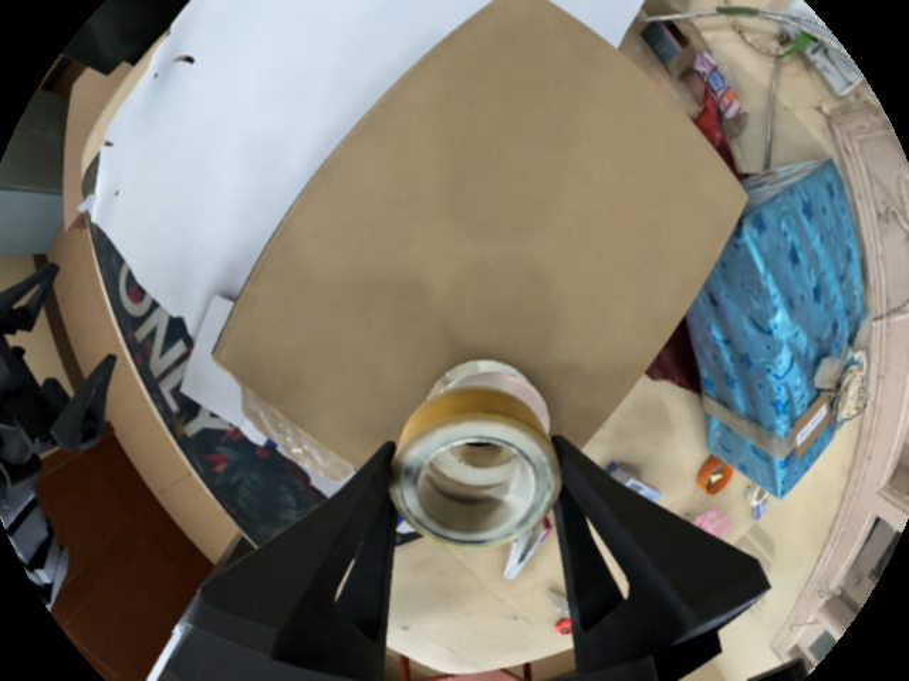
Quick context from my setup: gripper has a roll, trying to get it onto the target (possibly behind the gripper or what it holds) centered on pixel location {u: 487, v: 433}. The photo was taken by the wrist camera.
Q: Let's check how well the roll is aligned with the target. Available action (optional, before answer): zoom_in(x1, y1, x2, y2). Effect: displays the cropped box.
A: zoom_in(310, 270, 600, 560)
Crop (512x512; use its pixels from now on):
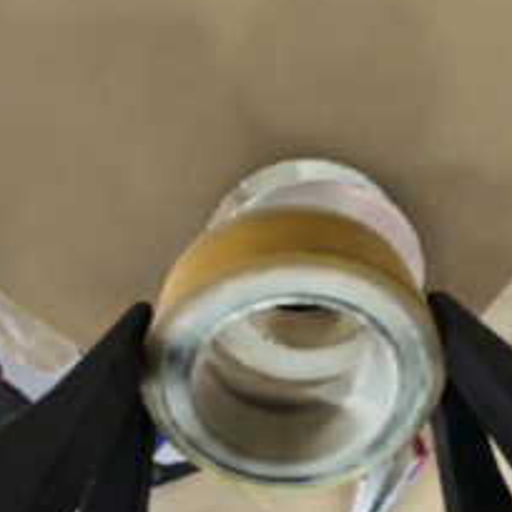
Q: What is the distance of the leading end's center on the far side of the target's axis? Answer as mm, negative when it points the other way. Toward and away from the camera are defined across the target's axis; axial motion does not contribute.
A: -4.7
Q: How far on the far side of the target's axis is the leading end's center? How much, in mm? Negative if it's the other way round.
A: -4.7
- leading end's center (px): [289, 324]
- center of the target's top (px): [314, 288]
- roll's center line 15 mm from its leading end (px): [292, 366]
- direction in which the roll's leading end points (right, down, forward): [0.02, -0.20, 0.98]
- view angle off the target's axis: 28.3°
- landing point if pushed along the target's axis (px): [281, 278]
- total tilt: 3.4°
